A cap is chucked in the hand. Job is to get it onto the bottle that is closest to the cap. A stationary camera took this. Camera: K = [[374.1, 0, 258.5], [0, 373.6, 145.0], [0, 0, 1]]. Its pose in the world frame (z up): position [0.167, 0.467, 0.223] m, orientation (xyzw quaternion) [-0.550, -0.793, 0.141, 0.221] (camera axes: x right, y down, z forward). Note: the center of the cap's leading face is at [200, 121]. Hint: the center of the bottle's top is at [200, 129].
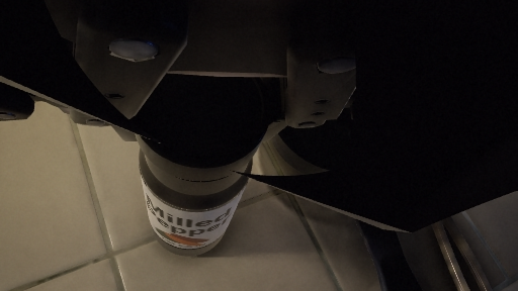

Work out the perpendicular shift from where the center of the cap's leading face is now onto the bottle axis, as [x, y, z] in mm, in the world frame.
[2.3, 1.1, 0.0]
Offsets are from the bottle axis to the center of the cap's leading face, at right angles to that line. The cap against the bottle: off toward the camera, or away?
away
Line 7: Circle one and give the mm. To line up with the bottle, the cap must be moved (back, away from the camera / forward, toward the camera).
Forward, toward the camera, 2.5 mm
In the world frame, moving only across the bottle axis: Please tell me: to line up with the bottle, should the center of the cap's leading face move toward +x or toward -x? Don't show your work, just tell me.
+x
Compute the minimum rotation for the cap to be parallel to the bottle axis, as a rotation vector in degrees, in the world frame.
[1, -4, 0]
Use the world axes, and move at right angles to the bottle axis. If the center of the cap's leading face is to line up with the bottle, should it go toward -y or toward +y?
+y
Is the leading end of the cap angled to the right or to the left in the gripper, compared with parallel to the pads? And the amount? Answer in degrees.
0 degrees
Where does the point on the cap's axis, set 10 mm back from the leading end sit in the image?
[202, 106]
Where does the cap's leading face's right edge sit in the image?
[262, 129]
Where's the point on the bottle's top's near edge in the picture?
[194, 182]
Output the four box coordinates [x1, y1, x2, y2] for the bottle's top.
[141, 83, 256, 182]
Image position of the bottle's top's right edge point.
[256, 136]
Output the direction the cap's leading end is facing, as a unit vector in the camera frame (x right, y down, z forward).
[-0.20, 0.40, 0.89]
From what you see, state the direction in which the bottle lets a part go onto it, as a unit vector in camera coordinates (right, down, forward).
[-0.20, 0.47, 0.86]
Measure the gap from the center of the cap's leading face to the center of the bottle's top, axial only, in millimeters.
1.7 mm
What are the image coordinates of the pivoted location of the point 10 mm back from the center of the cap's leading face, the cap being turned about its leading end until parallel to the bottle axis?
[202, 104]
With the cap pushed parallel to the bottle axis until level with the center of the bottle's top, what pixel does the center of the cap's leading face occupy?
[200, 123]
